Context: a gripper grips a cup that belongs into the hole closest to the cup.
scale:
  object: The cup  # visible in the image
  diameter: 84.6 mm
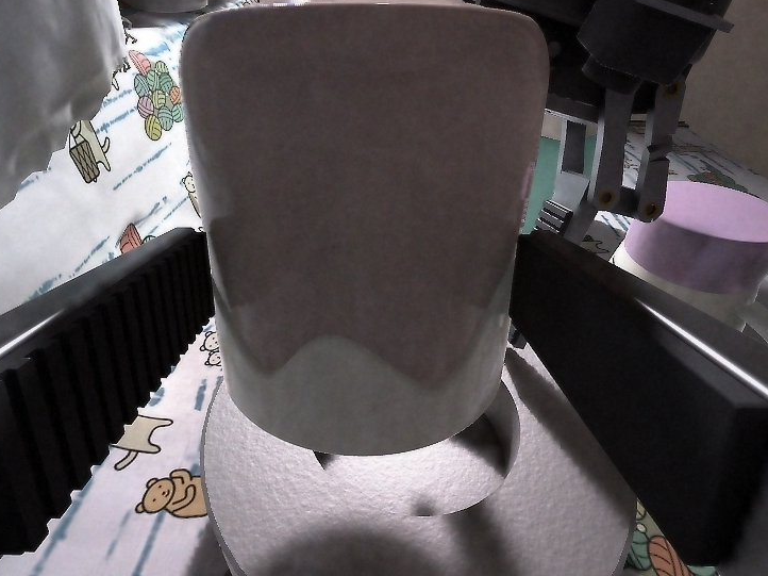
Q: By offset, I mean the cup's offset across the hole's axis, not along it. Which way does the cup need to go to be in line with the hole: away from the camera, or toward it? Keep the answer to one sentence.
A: It needs to go away from the camera.
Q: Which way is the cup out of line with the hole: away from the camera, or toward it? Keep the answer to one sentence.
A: It is out of line toward the camera.
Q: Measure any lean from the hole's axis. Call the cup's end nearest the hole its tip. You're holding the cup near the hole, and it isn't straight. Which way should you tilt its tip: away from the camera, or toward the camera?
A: away
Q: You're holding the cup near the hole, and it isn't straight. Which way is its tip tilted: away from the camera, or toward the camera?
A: toward
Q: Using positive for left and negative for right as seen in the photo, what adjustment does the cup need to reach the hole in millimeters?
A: -18.6 mm
